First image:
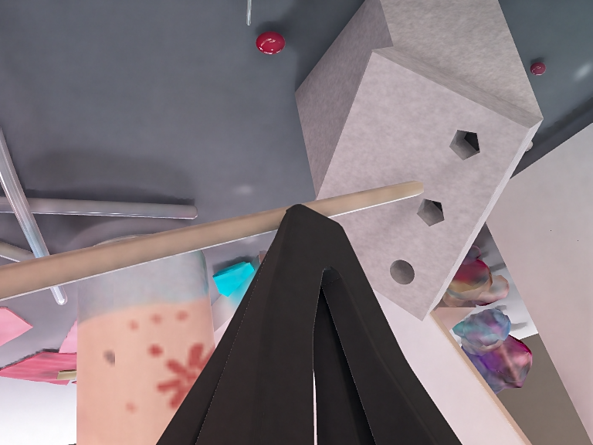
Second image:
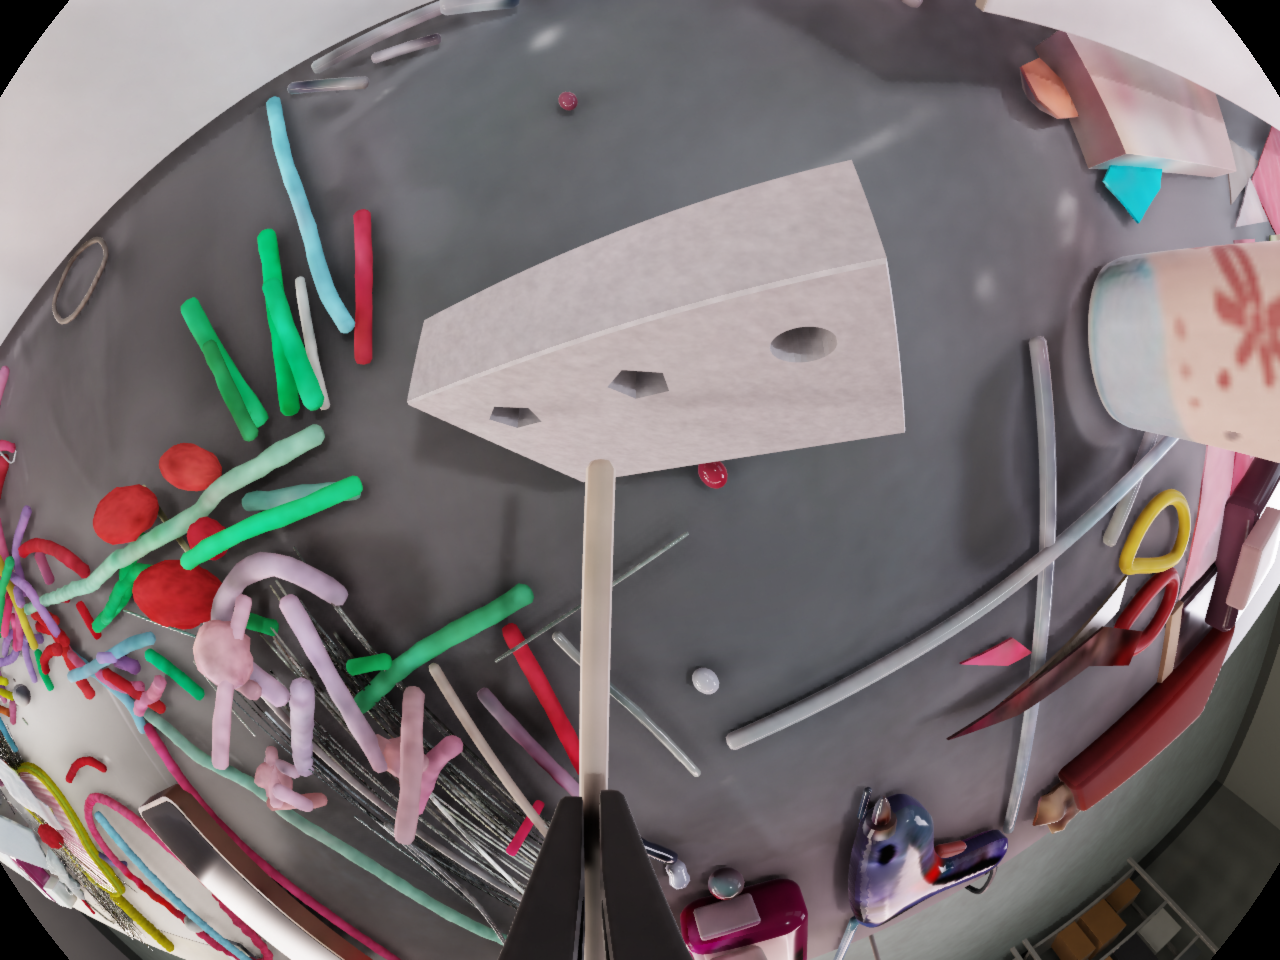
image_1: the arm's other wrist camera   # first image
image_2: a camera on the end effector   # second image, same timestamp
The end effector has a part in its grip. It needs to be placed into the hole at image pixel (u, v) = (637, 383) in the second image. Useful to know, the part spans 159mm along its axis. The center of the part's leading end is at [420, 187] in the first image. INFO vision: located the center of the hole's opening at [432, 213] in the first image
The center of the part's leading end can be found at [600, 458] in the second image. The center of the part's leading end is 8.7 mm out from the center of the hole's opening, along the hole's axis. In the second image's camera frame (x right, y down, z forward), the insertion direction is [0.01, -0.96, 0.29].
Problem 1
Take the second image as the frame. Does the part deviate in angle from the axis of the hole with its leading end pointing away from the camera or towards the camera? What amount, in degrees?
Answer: towards, 9°
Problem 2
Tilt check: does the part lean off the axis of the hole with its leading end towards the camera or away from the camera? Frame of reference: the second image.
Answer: towards
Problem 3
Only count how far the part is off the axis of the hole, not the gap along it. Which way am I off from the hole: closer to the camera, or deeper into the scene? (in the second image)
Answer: Deeper into the scene.
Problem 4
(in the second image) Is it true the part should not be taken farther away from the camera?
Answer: Yes
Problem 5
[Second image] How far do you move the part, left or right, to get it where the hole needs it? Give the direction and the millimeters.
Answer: 5.3 mm right
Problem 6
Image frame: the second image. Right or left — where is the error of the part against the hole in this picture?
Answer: Left
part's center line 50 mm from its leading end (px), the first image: [323, 210]
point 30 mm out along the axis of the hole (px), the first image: [392, 243]
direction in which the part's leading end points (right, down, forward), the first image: [0.61, -0.15, 0.78]
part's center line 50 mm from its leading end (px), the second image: [593, 769]
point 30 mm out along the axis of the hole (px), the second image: [635, 594]
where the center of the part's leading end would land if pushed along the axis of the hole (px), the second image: [602, 407]
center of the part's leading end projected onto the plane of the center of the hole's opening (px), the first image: [430, 180]
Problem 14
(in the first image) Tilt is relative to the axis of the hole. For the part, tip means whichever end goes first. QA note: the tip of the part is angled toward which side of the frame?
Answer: Right
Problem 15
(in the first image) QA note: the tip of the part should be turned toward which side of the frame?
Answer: Left
